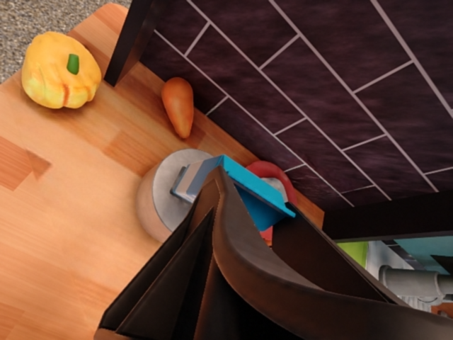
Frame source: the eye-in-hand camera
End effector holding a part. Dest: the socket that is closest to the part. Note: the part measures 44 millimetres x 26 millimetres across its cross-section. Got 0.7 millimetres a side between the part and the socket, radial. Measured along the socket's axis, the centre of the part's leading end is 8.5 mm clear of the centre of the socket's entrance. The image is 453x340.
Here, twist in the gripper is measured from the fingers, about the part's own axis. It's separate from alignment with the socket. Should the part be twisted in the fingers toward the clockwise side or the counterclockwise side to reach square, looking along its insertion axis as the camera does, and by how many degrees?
the counterclockwise side, 5 degrees

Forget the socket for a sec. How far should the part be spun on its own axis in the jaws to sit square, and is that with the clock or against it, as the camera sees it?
5 degrees against the clock

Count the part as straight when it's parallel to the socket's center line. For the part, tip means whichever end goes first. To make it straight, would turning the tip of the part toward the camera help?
Yes

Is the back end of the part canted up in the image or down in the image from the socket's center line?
Down
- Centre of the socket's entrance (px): (198, 192)
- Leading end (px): (203, 191)
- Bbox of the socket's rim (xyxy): [168, 165, 224, 220]
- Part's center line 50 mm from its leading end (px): (227, 192)
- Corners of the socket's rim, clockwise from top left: (182, 165), (224, 192), (213, 220), (168, 192)
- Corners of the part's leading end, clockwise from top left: (188, 163), (231, 190), (217, 217), (171, 191)
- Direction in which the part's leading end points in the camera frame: [-0.39, 0.05, 0.92]
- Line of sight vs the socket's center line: 32 deg
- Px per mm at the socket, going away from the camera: 1.0
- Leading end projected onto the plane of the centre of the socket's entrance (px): (198, 193)
